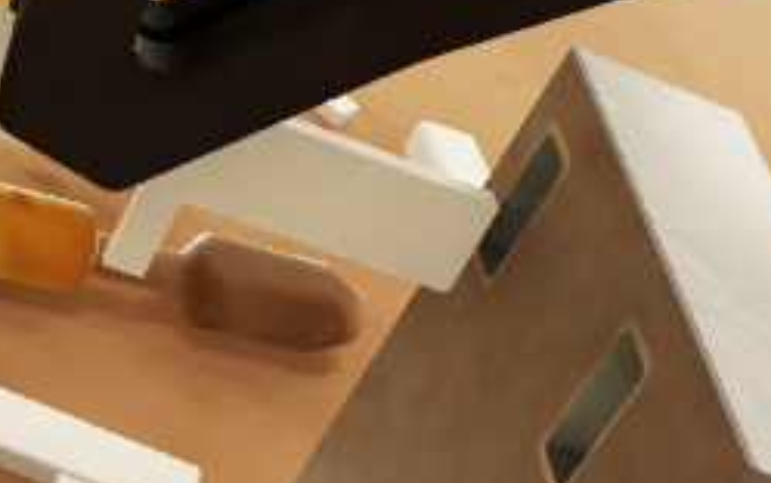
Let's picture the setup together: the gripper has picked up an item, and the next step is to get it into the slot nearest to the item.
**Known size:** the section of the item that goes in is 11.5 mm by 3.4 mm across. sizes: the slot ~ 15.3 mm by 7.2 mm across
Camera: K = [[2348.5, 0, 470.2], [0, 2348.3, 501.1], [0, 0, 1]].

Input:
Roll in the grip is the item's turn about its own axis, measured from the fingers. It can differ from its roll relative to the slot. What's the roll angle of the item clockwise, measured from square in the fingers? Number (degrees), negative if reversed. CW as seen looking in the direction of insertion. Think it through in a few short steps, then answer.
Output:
Across its leading end, its midline runs from [445, 288] to [499, 199]
Square in the fingers, that would run from [445, 286] to [499, 200]
So it's rolled about 2° counterclockwise
So: -2

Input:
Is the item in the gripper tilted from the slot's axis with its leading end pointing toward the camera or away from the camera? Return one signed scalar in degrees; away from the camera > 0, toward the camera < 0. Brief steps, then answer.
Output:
If it were straight, the item would be seen about 65° from end-on
It's seen about 66° from end-on
Its rear end leans 66 - 65 = 1° away from the camera, so its leading end points toward the camera
So: -1
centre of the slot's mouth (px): [519, 206]
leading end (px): [472, 244]
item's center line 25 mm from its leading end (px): [252, 164]
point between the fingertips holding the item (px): [50, 142]
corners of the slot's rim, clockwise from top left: [550, 128], [565, 167], [489, 282], [476, 242]
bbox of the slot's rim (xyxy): [476, 128, 565, 282]
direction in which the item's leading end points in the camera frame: [0.86, 0.26, 0.44]
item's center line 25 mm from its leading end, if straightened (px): [254, 165]
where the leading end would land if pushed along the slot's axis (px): [499, 254]
